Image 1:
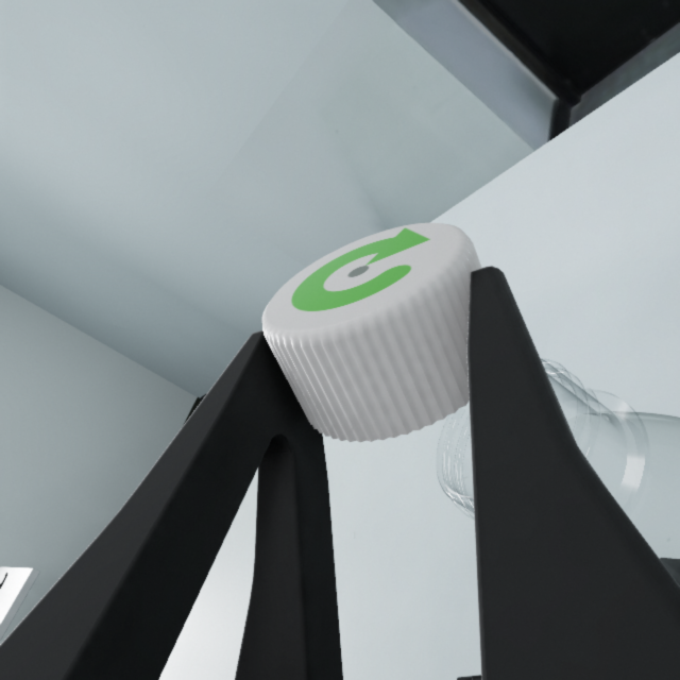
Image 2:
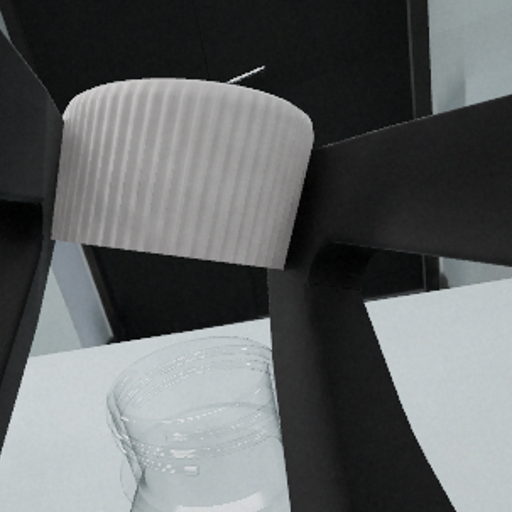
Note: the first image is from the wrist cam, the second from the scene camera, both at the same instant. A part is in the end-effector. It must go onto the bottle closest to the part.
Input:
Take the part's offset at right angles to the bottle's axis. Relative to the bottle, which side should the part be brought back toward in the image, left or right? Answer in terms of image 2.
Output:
Left
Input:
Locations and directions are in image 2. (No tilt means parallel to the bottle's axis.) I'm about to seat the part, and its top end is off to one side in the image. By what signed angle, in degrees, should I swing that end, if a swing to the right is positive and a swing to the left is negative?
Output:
-26°
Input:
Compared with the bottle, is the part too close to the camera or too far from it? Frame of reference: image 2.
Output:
Too close
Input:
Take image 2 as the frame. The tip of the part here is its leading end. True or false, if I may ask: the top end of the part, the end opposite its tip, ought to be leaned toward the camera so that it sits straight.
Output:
True
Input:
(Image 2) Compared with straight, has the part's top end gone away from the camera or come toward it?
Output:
Away
